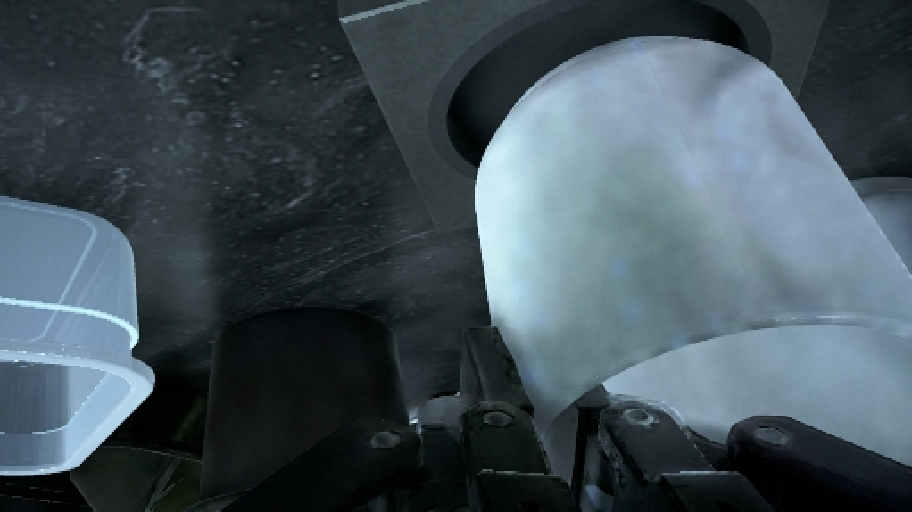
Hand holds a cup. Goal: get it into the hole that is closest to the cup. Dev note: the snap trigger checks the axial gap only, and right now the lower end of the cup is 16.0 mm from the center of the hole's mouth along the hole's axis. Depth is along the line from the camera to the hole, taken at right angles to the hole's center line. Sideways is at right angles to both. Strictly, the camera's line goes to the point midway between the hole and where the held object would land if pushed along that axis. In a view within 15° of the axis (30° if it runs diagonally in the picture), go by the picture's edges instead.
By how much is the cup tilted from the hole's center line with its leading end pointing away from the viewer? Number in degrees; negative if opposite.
+19
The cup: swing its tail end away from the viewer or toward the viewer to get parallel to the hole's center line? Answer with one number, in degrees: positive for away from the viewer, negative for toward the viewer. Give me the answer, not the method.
+19
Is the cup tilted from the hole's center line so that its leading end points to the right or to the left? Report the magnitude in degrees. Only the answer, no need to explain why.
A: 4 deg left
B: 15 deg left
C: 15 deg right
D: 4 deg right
A
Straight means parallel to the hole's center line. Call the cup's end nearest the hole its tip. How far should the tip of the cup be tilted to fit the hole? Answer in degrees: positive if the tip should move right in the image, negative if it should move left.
+4°
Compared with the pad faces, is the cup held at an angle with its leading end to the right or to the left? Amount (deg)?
0 deg
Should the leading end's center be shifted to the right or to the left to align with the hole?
Left
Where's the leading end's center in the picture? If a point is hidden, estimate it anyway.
x=620, y=153
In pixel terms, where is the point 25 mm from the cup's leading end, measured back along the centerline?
x=644, y=219
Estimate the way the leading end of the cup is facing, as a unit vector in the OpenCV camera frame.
[-0.01, -0.76, 0.66]
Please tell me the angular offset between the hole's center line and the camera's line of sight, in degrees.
56
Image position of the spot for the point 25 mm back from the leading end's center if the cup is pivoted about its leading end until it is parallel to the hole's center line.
x=640, y=240
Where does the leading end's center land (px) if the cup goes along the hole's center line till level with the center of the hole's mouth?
x=609, y=101
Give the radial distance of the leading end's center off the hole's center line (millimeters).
4.4
